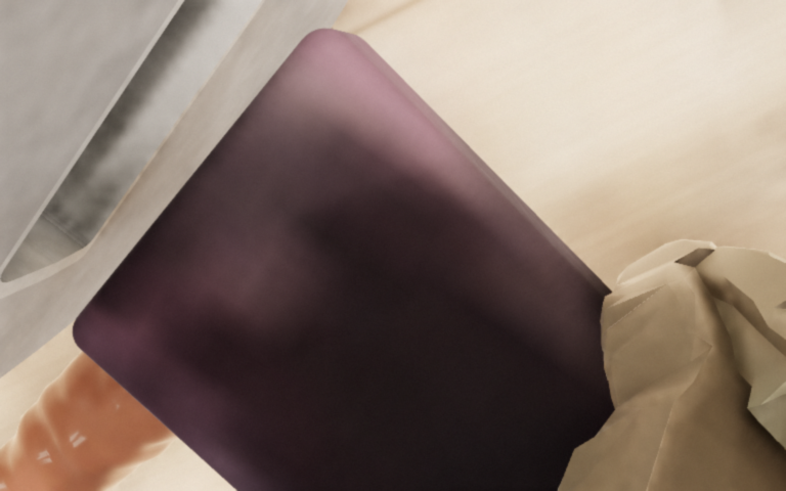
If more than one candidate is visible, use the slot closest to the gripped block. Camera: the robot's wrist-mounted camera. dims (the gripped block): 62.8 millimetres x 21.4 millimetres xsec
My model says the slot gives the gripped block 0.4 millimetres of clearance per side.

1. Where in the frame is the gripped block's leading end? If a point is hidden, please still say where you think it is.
(204, 181)

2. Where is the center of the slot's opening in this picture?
(154, 107)

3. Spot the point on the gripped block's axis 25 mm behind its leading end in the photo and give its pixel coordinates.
(323, 296)

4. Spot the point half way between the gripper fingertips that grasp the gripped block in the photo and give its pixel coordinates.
(511, 457)

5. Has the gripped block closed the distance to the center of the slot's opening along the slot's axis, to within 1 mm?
no

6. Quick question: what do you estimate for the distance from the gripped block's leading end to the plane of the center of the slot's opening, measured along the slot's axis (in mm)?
11.5 mm

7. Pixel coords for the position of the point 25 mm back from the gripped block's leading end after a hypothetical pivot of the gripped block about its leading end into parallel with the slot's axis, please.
(333, 285)

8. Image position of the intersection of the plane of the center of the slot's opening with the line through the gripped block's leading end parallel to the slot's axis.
(142, 132)

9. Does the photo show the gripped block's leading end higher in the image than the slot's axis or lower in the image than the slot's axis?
lower

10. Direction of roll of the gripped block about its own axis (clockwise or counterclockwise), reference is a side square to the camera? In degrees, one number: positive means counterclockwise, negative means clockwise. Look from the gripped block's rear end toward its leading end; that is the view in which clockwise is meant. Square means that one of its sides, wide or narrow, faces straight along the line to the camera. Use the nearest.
+28

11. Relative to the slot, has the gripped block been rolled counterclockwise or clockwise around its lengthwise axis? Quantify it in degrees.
counterclockwise, 7°

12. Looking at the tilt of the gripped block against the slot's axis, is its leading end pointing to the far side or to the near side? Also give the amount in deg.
far side, 1°

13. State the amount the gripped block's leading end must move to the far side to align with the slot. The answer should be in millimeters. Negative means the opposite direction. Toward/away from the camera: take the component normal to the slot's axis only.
-3.1

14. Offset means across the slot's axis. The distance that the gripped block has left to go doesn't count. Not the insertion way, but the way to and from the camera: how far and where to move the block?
3.1 mm closer to the camera

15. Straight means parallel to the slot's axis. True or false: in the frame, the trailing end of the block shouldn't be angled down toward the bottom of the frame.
True
